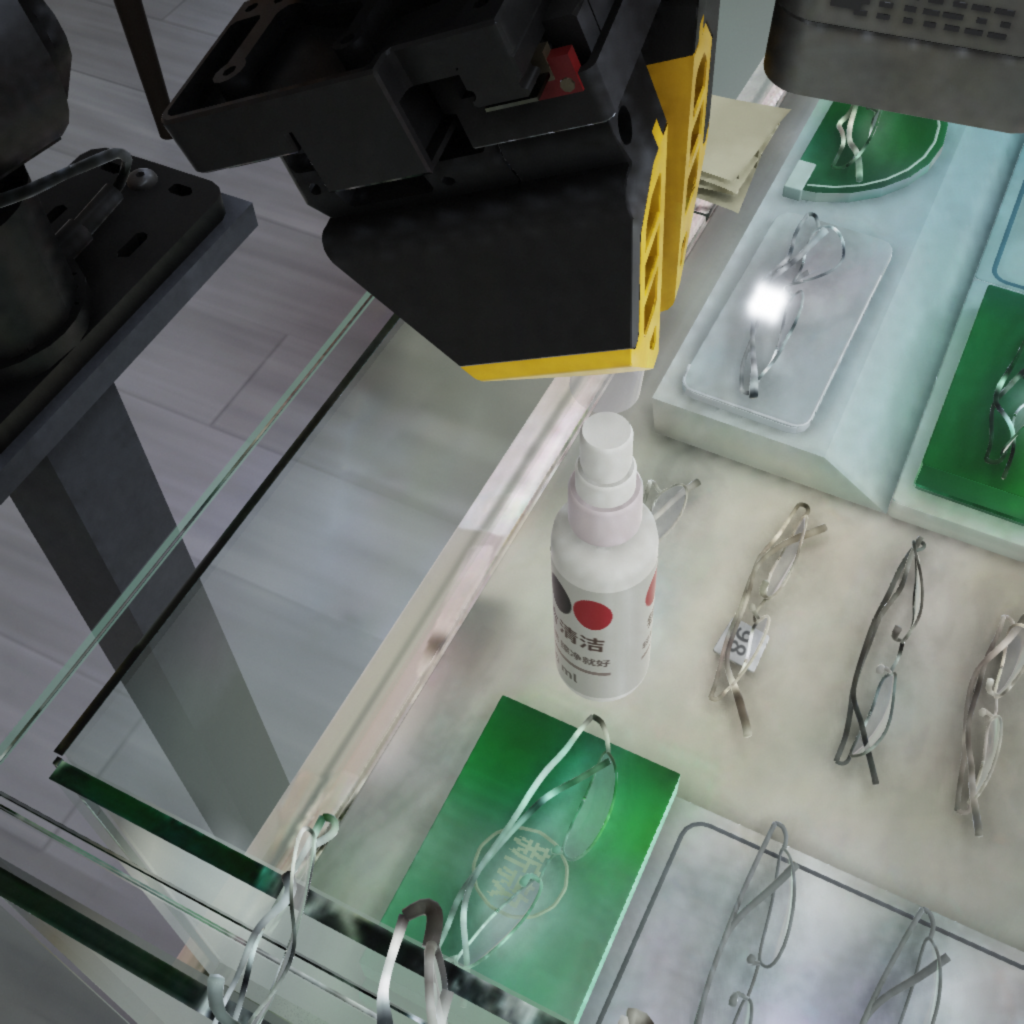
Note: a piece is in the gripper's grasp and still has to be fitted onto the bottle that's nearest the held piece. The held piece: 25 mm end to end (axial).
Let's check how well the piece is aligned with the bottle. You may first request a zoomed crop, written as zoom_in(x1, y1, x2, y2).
zoom_in(510, 360, 650, 500)
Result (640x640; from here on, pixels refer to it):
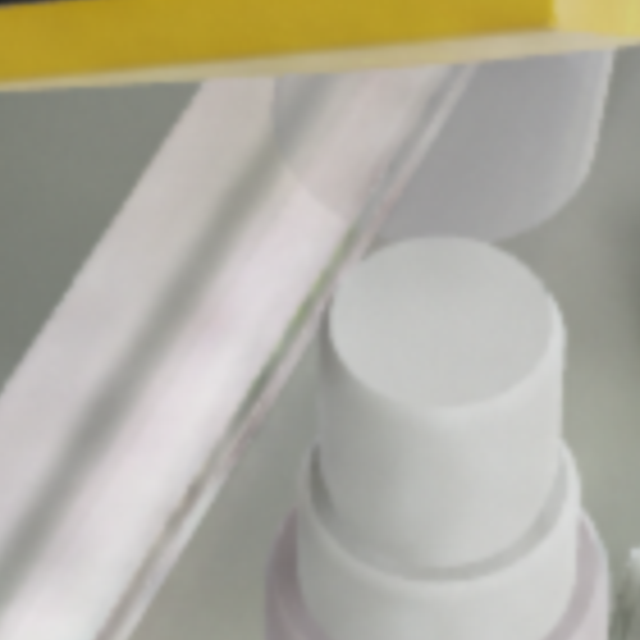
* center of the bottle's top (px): (441, 319)
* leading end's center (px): (434, 119)
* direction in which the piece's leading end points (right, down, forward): [-0.05, 0.56, 0.83]
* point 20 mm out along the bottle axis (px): (451, 53)
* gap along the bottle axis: 11.9 mm
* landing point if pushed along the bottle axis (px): (429, 274)
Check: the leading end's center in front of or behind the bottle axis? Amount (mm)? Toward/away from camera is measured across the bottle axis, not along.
3.0 mm behind
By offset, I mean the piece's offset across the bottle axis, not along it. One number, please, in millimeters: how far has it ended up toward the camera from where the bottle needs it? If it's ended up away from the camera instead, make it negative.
-3.0 mm
